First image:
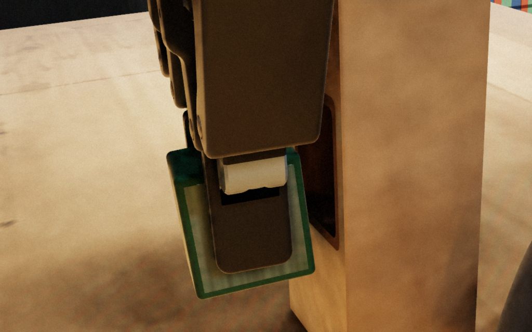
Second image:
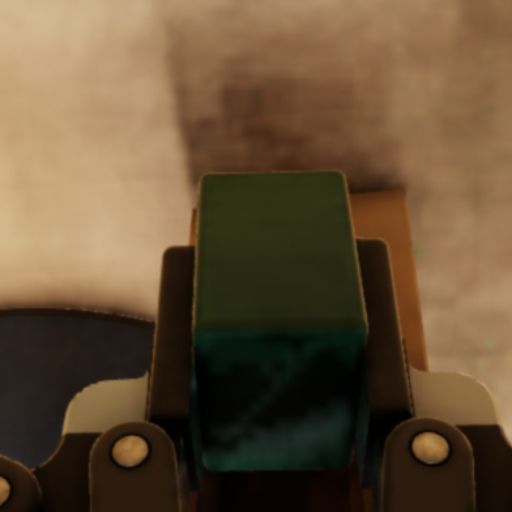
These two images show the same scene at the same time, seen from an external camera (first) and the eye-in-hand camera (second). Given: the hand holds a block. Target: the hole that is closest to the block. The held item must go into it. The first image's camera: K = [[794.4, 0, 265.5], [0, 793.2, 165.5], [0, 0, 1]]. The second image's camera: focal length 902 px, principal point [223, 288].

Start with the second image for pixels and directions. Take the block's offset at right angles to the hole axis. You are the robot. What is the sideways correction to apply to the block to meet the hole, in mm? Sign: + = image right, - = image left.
-3.2 mm
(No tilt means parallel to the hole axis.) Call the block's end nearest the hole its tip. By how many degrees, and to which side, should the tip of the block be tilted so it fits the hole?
8° to the right
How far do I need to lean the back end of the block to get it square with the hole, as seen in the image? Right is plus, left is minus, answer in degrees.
-8°
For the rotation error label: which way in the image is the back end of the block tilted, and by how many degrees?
Right, 8°
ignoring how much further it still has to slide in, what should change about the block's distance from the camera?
make it closer
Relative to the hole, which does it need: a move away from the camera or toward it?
toward
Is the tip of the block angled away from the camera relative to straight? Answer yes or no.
no
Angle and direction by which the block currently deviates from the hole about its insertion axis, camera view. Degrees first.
3° counterclockwise
